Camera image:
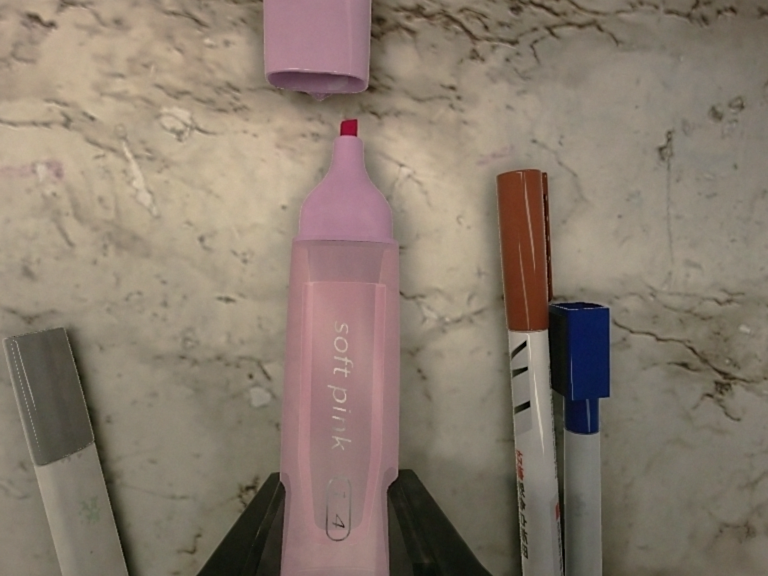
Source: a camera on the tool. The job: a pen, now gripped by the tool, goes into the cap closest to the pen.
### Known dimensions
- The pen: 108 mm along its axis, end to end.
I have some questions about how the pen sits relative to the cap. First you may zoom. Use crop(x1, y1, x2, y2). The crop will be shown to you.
crop(210, 50, 520, 360)
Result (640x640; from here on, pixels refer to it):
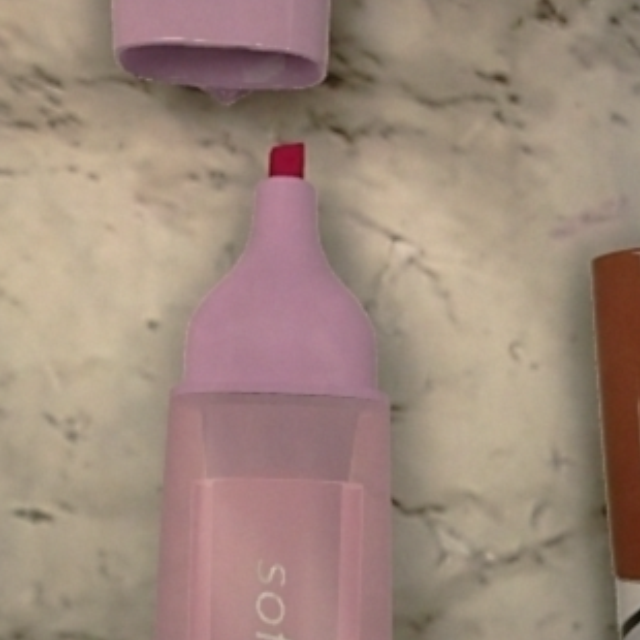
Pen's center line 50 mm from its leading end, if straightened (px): (280, 561)

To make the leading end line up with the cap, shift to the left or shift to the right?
Left
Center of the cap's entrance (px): (222, 67)
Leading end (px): (287, 141)

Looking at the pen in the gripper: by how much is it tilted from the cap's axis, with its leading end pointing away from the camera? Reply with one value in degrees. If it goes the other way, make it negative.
12.1
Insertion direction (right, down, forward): [0.03, -0.99, -0.11]
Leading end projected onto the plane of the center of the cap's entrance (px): (288, 77)
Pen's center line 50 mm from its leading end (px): (276, 569)
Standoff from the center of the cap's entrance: 7.2 mm

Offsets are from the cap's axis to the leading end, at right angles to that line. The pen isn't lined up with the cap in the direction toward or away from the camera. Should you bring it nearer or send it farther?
Nearer

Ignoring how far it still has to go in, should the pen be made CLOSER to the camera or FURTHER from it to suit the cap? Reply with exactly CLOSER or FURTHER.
CLOSER
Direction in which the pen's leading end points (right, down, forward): [0.02, -1.00, 0.10]

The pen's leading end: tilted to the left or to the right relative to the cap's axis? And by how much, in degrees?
Right, 1.0°
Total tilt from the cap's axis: 12.1°
